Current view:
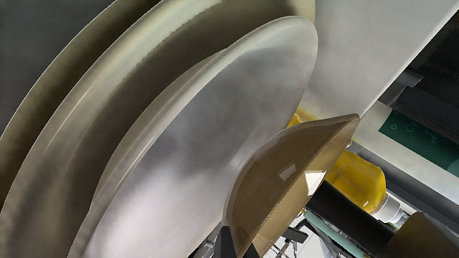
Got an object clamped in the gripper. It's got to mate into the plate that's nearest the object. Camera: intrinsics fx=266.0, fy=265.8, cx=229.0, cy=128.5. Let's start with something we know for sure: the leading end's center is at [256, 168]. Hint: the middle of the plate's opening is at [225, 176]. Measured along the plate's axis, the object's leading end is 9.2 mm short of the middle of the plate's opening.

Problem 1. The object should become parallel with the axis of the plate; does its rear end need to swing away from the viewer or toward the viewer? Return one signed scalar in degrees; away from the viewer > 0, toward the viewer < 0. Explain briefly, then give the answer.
If it were straight, the object would be seen about 81° from end-on
It's seen about 74° from end-on
Its rear end leans 81 - 74 = 7° toward the viewer, so its leading end points away from the viewer
Final answer: 7
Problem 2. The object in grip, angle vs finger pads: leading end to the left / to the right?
left
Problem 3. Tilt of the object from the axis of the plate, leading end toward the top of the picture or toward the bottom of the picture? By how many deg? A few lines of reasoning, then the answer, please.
Leading end at [256, 168]
30 mm back along its center line: [294, 199]
If it were straight, that would be at [296, 198]
The difference has a component of 1.9 px toward the bottom of the picture
At about 1.68 px/mm, that's 1.9 / 1.68 = 1.1 mm
Its rear end leans asin(1.1 / 30) = 2° that way, so its leading end points toward the top of the picture
Final answer: 2 degrees up
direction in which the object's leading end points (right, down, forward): [-0.72, -0.54, 0.43]
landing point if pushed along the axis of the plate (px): [244, 159]
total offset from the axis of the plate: 20.8 mm
